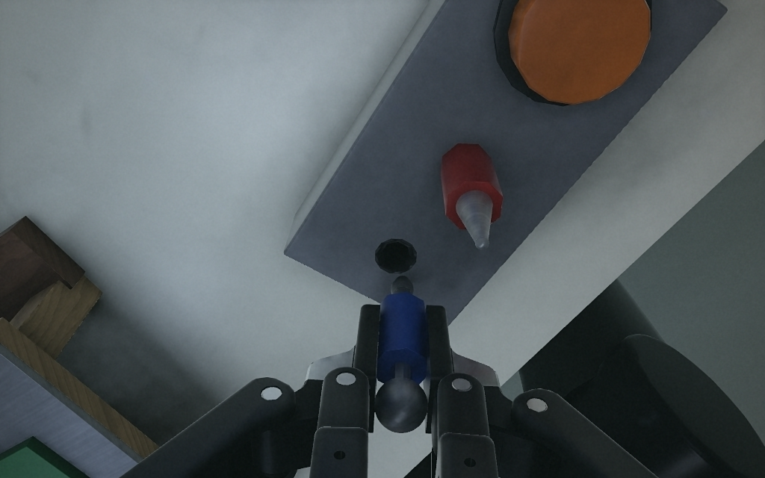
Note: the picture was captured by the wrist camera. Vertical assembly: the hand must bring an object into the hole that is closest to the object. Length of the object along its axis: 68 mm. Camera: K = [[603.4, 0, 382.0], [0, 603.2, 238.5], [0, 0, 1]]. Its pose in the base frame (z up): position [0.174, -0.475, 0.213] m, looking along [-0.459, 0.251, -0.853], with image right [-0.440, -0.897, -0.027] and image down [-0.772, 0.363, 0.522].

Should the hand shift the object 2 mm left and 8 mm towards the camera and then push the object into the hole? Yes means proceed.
Yes. It's already straight, so go ahead.

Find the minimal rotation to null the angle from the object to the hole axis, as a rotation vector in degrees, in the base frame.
[0, 0, 0]

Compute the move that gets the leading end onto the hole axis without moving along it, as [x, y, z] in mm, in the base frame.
[8.7, -1.4, 0.0]

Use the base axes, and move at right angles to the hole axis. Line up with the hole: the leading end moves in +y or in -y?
-y
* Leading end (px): (402, 280)
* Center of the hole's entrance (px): (395, 256)
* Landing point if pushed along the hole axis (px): (402, 275)
